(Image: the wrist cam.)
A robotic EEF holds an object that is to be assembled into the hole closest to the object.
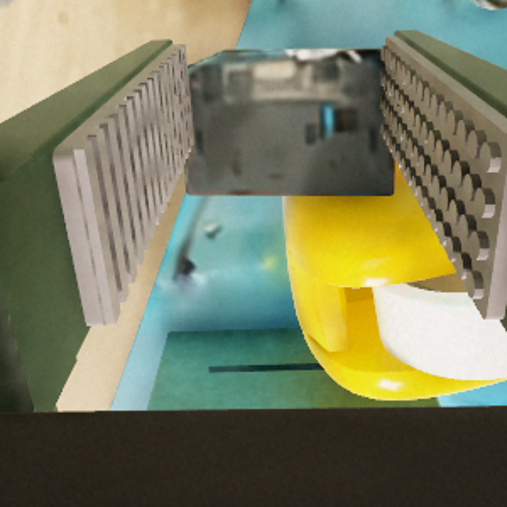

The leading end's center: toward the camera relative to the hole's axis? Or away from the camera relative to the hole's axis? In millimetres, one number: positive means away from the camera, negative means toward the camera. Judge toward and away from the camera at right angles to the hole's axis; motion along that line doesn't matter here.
-11.9
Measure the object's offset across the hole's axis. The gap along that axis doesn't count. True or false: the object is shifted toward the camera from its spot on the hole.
True
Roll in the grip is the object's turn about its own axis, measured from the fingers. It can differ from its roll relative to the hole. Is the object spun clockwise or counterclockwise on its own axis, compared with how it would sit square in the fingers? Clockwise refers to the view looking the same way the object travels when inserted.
clockwise
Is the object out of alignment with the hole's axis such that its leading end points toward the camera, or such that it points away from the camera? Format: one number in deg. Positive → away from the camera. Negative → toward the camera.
-6
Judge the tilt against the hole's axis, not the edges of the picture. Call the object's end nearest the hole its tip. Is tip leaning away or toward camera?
toward
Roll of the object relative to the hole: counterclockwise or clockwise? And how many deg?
clockwise, 7°
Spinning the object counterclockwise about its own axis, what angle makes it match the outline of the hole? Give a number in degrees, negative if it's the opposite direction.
7
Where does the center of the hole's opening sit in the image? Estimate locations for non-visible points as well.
(292, 367)
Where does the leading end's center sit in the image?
(287, 195)
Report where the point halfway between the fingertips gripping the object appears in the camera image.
(284, 91)
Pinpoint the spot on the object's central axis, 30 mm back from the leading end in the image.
(282, 62)
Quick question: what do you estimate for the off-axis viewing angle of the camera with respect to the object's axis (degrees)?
73°
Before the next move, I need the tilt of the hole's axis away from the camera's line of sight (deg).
50°
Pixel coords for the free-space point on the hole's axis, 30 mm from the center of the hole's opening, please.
(289, 276)
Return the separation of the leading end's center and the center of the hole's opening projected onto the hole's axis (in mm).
58.7 mm
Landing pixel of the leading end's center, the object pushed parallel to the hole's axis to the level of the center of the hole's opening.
(293, 397)
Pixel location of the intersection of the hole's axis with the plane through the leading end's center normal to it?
(286, 177)
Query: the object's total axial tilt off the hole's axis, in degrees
6°
